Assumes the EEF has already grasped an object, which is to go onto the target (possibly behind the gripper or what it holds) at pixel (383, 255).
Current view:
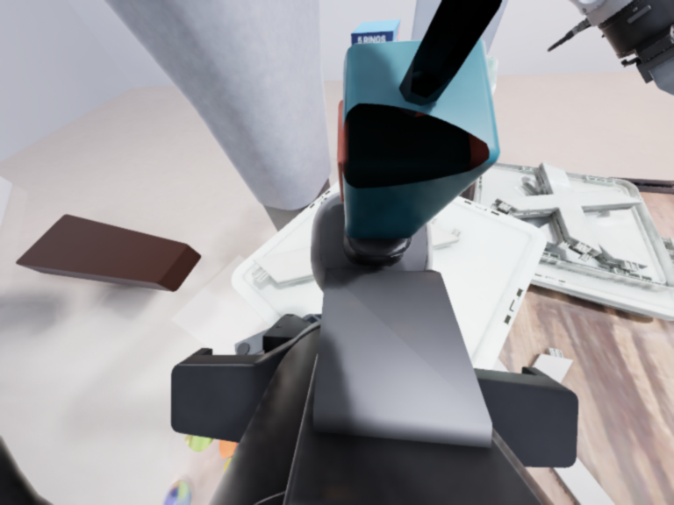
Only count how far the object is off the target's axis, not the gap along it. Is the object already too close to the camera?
Yes
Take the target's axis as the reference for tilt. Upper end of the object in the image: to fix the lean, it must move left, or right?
left
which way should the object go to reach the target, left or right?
right
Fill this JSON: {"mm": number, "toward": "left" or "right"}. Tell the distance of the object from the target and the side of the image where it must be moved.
{"mm": 29, "toward": "right"}
